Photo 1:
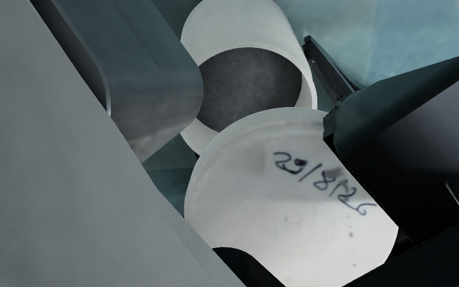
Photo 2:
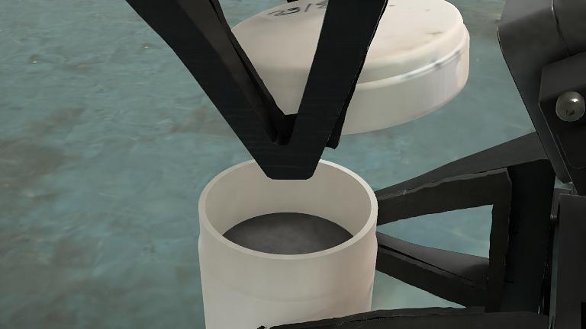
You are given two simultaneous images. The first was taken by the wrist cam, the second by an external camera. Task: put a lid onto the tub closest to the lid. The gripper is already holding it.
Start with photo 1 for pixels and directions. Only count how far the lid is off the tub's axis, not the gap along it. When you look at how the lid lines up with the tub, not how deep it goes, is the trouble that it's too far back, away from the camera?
Yes
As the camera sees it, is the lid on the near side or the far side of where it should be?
the far side
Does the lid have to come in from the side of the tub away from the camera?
Yes
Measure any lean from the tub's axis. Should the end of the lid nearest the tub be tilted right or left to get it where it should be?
left
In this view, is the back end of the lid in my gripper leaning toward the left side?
Yes
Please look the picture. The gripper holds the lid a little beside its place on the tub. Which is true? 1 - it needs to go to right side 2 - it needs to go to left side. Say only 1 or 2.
2
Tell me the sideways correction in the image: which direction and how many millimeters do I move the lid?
Left, 8.6 mm
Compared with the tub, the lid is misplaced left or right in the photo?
Right
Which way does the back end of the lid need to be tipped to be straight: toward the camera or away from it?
The back end needs to be tipped away from the camera.
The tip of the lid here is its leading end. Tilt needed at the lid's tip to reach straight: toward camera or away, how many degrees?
Toward, 8°
